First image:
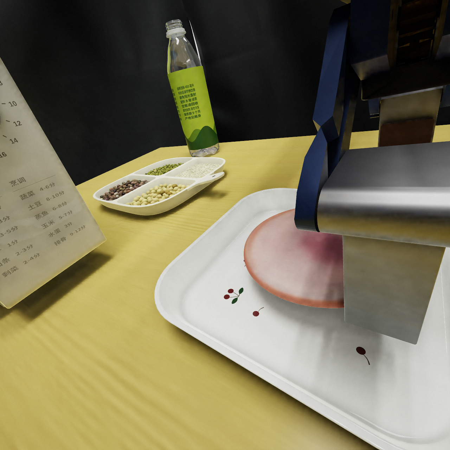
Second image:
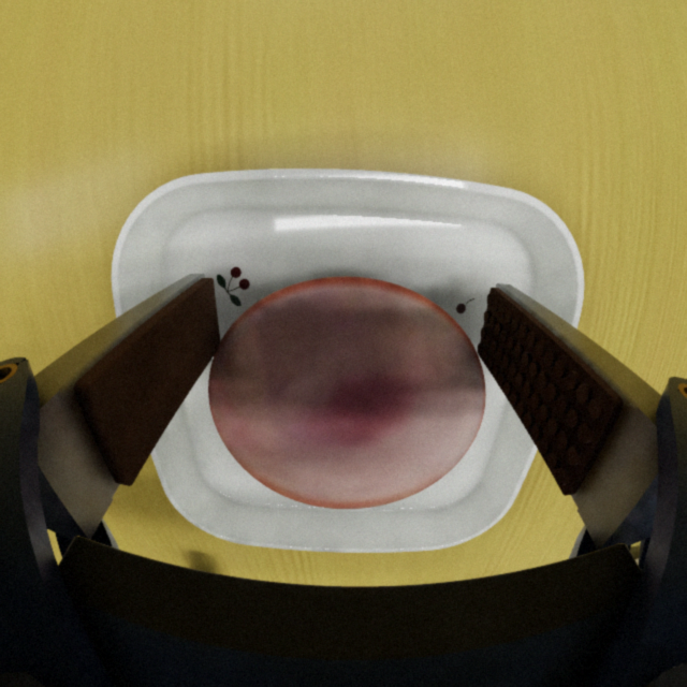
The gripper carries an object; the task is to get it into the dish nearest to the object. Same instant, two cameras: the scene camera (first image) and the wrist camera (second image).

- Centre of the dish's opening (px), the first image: [308, 248]
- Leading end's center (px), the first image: [319, 246]
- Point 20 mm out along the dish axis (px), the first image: [308, 219]
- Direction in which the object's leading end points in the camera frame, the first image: [0.24, 0.84, 0.49]
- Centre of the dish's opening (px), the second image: [344, 423]
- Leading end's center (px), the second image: [346, 414]
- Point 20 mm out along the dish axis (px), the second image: [344, 465]
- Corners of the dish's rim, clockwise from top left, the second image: [110, 195], [591, 216], [489, 541], [185, 532]
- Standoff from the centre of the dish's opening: 3.4 mm
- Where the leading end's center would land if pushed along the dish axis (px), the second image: [346, 408]
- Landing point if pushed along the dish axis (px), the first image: [318, 250]
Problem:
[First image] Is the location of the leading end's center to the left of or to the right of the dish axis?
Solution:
Right
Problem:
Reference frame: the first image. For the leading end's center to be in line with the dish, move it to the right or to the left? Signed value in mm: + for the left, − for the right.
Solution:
+5.6
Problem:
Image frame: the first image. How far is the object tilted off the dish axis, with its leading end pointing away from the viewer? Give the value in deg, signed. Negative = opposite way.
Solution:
-1
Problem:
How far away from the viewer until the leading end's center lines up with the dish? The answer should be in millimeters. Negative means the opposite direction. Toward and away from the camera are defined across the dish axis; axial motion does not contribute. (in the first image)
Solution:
+2.1
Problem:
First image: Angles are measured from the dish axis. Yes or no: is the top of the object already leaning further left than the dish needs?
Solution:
yes
